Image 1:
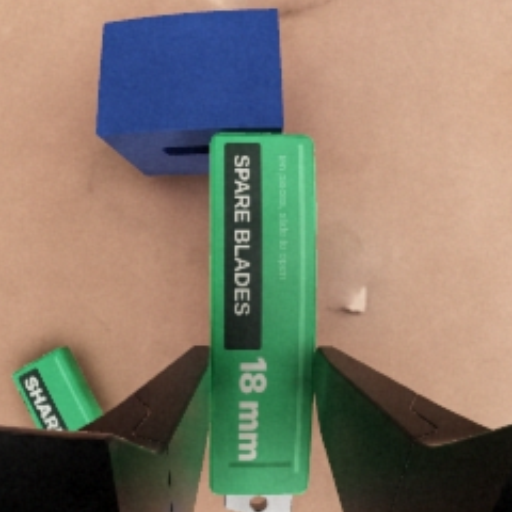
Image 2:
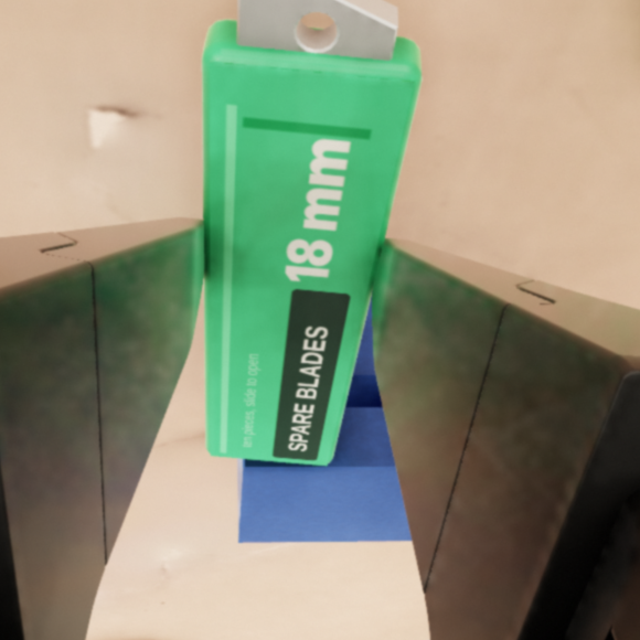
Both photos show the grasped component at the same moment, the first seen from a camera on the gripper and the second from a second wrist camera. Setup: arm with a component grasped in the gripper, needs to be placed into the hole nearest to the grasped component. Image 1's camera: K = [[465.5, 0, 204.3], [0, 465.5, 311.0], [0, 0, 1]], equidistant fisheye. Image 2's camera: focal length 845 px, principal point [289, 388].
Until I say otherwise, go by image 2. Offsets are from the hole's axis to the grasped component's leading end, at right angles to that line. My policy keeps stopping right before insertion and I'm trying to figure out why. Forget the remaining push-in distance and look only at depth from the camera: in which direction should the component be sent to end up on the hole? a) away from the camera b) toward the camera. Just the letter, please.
a

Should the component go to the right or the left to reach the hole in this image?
The right

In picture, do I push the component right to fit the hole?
Yes

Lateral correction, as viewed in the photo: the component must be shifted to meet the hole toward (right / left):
Right

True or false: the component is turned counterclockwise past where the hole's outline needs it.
False

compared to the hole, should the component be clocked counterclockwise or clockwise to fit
counterclockwise

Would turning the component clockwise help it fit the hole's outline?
No.
